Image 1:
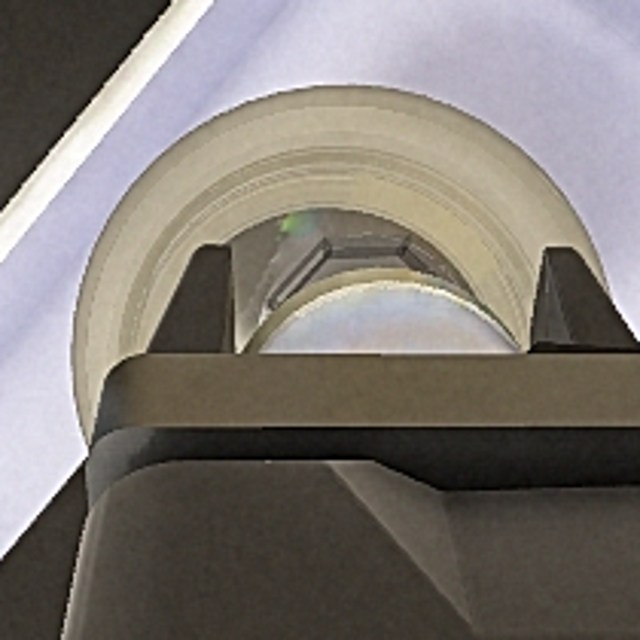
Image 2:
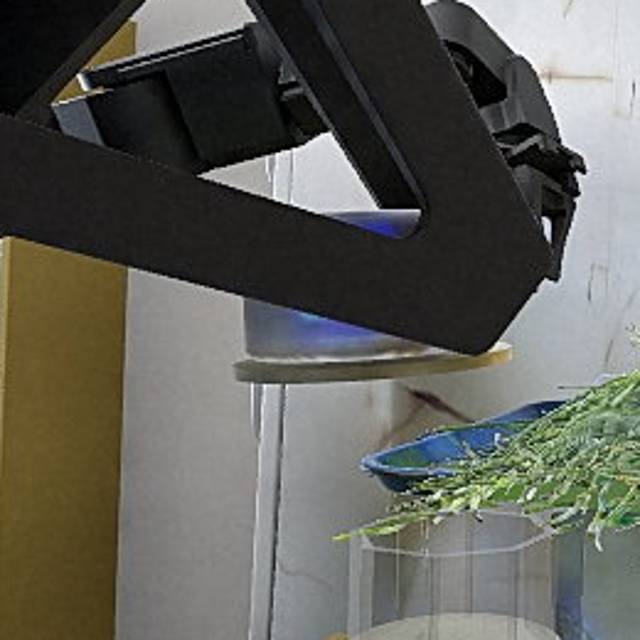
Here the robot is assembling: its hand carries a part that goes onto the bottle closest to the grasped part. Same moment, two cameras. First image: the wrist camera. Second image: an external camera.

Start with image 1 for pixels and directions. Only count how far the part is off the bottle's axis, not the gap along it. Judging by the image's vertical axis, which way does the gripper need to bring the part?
Up
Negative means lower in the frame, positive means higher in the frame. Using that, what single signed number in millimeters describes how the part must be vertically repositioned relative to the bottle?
+9.9 mm
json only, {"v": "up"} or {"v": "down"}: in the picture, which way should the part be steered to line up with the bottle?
{"v": "up"}
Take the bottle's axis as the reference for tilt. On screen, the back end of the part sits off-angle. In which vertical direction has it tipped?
Down
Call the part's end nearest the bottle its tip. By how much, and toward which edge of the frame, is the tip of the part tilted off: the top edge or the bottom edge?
4° toward the top edge
